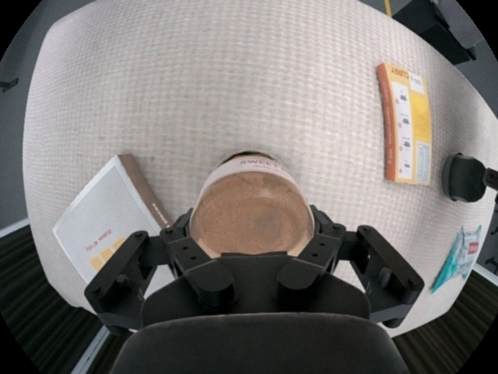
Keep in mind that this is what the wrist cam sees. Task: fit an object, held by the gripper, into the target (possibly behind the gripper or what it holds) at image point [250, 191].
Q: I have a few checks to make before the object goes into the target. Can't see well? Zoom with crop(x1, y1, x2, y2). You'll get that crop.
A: crop(170, 120, 320, 270)
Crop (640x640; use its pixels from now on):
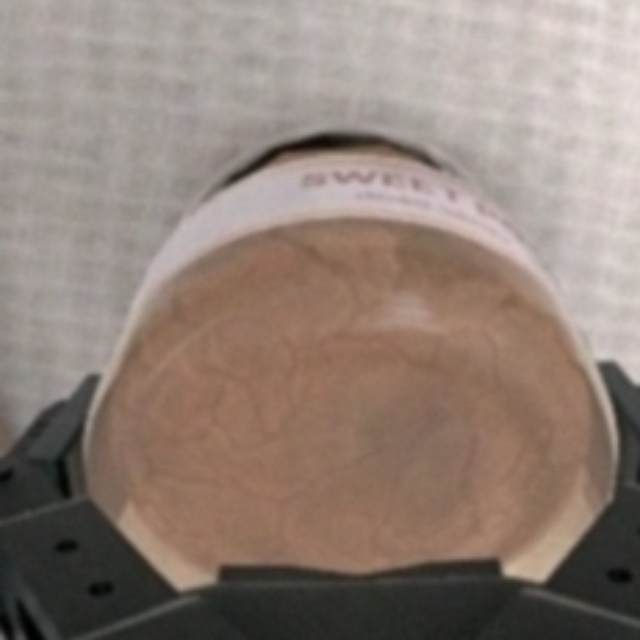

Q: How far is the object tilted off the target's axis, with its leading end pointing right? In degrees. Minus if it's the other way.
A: 0.1

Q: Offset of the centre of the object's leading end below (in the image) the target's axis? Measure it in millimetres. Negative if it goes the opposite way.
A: -0.4

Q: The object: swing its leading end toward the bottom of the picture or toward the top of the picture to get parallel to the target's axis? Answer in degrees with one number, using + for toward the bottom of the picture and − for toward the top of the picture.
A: 16.4
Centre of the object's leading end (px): (348, 316)
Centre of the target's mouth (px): (342, 303)
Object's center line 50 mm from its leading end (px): (351, 470)
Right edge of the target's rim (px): (510, 303)
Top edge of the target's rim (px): (342, 132)
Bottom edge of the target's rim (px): (342, 461)
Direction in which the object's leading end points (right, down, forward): [0.00, -0.46, 0.89]
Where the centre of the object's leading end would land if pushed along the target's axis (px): (347, 302)
